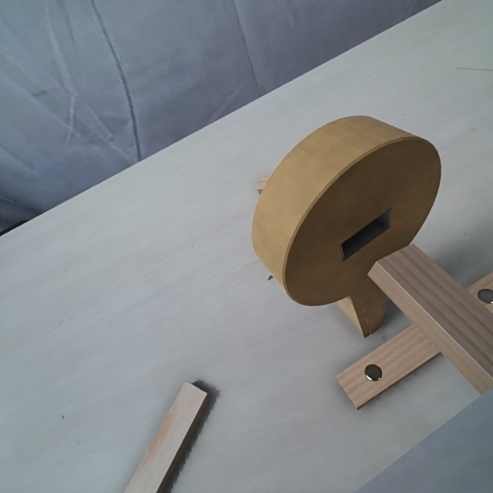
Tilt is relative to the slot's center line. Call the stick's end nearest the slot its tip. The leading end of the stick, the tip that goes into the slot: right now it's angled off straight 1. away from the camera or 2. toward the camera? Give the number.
2
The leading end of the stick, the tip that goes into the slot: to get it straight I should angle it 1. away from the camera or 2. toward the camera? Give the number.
1
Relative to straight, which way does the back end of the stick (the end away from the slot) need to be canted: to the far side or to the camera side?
Camera side
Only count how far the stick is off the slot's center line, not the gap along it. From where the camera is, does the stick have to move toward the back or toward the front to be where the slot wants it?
front
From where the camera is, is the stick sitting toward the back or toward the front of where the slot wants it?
back
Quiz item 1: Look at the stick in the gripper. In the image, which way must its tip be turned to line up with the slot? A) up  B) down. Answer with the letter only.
B
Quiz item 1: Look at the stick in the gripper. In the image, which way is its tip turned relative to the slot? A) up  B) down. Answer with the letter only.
A
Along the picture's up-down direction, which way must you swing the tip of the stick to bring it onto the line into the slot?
Downward
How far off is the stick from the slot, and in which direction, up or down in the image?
1.1 mm down
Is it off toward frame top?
No
